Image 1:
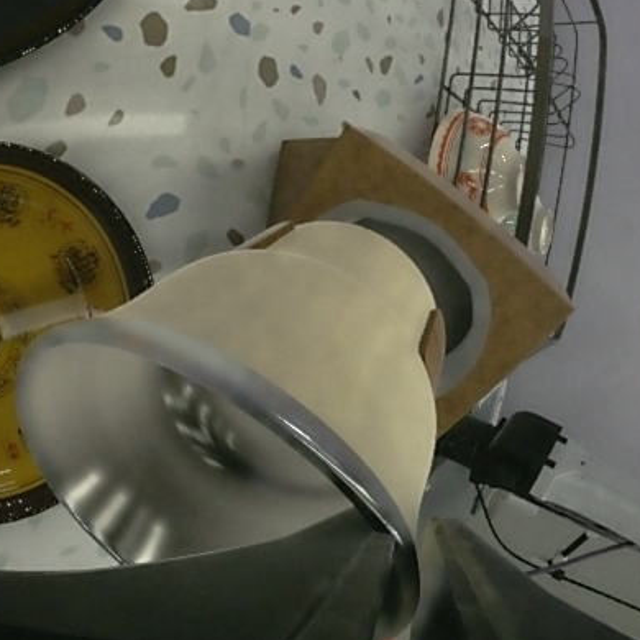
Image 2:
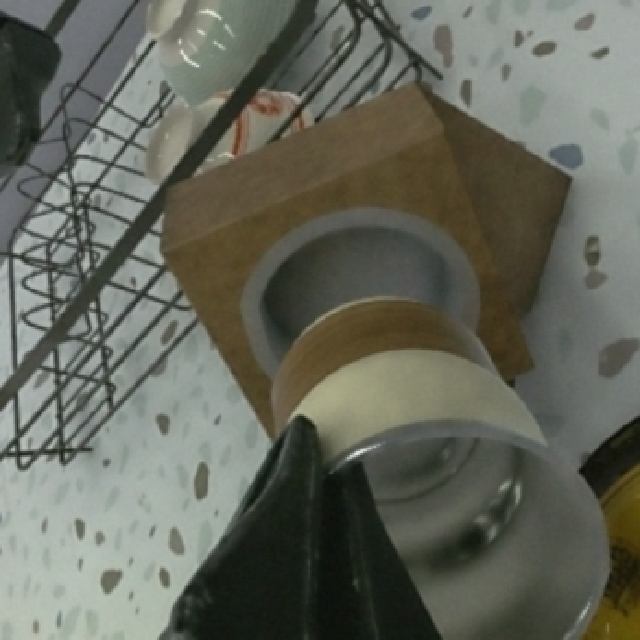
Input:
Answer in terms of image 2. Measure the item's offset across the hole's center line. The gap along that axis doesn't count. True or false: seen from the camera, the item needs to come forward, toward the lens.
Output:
True
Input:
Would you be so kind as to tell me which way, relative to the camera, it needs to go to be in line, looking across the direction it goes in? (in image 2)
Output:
Toward the camera
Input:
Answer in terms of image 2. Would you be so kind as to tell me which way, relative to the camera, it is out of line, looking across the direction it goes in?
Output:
Away from the camera
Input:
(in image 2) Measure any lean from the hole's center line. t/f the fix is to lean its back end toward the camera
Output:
false
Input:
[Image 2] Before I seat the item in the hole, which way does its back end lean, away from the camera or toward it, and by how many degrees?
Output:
Toward the camera, by 8 degrees.
